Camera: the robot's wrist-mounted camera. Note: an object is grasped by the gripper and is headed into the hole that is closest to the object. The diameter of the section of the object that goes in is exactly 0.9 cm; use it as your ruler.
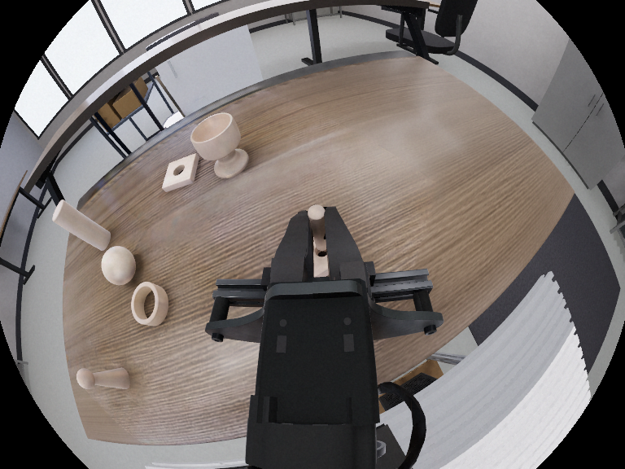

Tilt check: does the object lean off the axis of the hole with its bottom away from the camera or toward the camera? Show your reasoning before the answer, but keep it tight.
Bottom at (321, 244)
30 mm back along its center line: (318, 227)
If it were straight, that would be at (318, 225)
The difference has a component of 1.7 px toward the camera
At about 1.52 px/mm, that's 1.7 / 1.52 = 1.1 mm
Its top leans asin(1.1 / 30) = 2° that way, so its bottom points away from the camera
Answer: Away
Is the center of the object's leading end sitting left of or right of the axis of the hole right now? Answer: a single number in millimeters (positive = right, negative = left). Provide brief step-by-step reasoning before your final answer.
Bottom at (321, 244), hole at (321, 250)
Gap along the axis ≈ 3.9 mm
Pushed straight in, it lands at (322, 246)
Its miss has a component of 1.2 px right
Scale that way ≈ 1.39 px/mm
Offset = 1.2 / 1.39 = 0.9 mm
Answer: +0.9
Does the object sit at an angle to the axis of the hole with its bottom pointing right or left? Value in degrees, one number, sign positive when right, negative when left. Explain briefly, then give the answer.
Bottom at (321, 244)
30 mm back along its center line: (318, 227)
If it were straight, that would be at (318, 225)
The difference has a component of 0.2 px right
At about 1.71 px/mm, that's 0.2 / 1.71 = 0.1 mm
Its top leans asin(0.1 / 30) = 0° that way
Answer: 0
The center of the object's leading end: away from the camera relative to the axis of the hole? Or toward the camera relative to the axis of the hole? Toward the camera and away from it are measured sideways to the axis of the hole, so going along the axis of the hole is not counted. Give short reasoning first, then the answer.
Bottom at (321, 244), hole at (321, 250)
Gap along the axis ≈ 3.9 mm
Pushed straight in, it lands at (322, 246)
Its miss has a component of 2.9 px away from the camera
Scale that way ≈ 1.29 px/mm
Offset = 2.9 / 1.29 = 2.2 mm
Answer: Away
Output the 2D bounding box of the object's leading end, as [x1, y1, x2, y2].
[315, 239, 328, 250]
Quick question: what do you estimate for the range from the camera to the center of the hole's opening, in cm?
16.1 cm
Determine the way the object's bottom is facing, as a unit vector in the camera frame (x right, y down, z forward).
[0.10, 0.39, 0.92]
